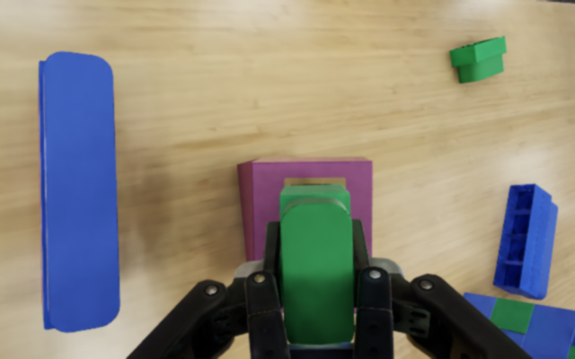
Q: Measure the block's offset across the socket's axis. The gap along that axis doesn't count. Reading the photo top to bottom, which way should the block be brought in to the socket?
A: Toward the bottom

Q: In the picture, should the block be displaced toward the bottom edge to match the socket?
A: Yes
